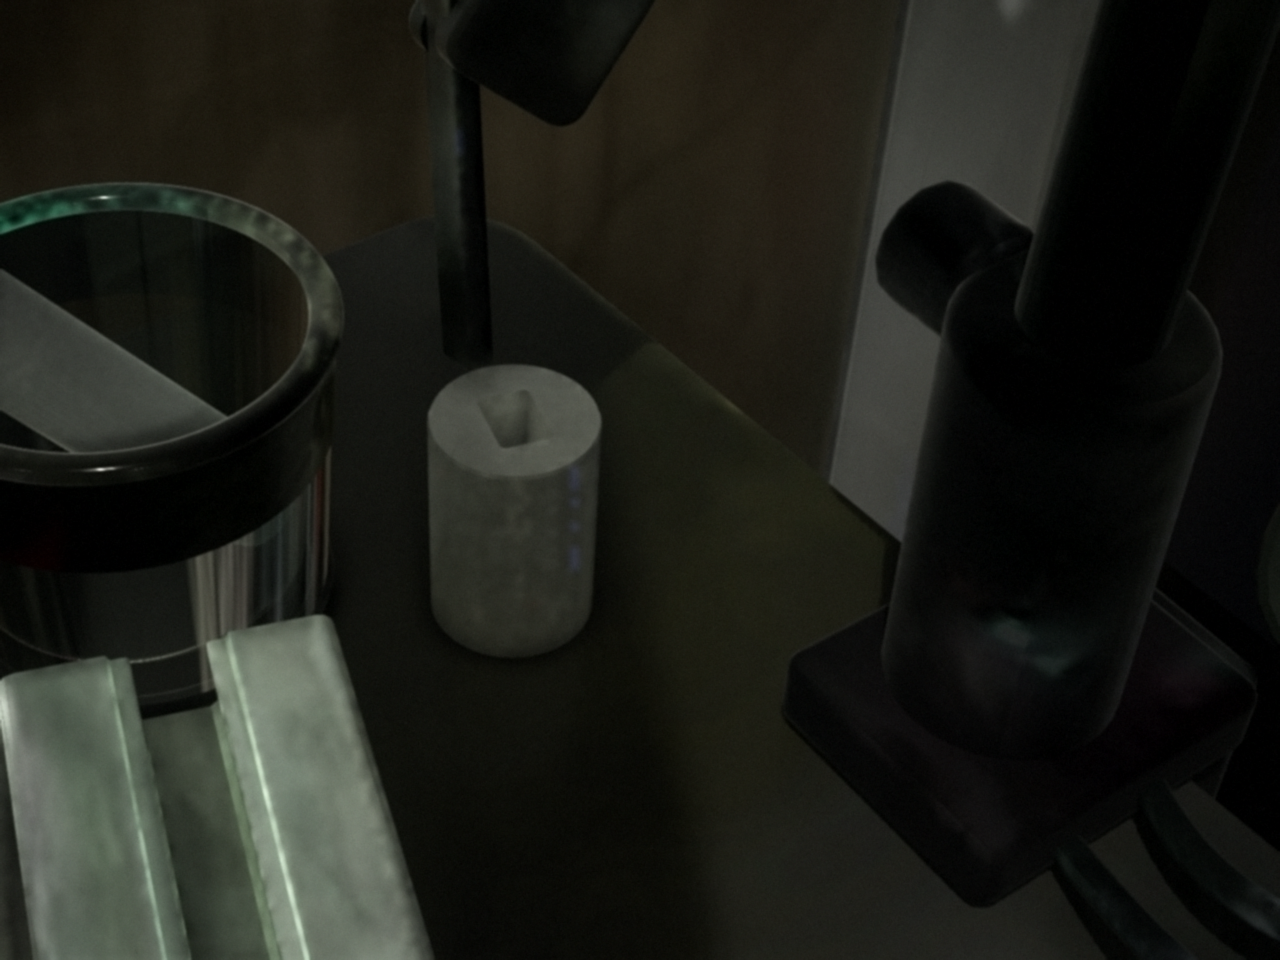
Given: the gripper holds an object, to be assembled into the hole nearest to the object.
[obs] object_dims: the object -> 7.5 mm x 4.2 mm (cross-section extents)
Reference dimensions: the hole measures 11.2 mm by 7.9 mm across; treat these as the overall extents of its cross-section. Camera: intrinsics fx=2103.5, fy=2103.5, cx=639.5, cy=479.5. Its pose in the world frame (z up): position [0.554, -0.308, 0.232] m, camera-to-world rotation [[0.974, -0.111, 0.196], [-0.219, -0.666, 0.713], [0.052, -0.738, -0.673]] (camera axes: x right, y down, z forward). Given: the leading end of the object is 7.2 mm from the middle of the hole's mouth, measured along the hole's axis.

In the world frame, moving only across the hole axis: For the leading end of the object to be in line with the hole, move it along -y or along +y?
-y

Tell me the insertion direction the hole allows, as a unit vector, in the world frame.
[0.00, 0.00, -1.00]

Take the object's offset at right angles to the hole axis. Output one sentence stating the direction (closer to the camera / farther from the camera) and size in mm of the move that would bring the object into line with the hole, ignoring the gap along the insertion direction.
Move it 4.1 mm closer to the camera.

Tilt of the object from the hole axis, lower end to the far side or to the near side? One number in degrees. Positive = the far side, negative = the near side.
-14

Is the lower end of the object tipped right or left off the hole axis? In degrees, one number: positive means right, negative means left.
3

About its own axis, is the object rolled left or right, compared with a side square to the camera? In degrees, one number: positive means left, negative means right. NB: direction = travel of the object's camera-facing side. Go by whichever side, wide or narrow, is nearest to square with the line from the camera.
-30

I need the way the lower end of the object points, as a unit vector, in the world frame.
[0.01, -0.24, -0.97]

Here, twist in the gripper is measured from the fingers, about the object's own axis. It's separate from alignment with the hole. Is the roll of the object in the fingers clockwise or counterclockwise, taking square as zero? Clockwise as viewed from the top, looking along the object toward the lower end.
counterclockwise

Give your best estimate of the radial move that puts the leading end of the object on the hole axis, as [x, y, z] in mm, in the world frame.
[5.8, -5.2, 0.0]

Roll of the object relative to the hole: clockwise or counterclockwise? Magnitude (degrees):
13° counterclockwise

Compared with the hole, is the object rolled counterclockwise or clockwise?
counterclockwise
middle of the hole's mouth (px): (514, 418)
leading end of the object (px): (468, 360)
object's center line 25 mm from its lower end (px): (458, 193)
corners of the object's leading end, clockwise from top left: (442, 354), (467, 347), (495, 365), (469, 373)
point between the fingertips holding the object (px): (490, 82)
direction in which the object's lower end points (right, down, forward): [0.01, 0.87, 0.48]
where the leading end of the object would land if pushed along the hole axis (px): (468, 399)
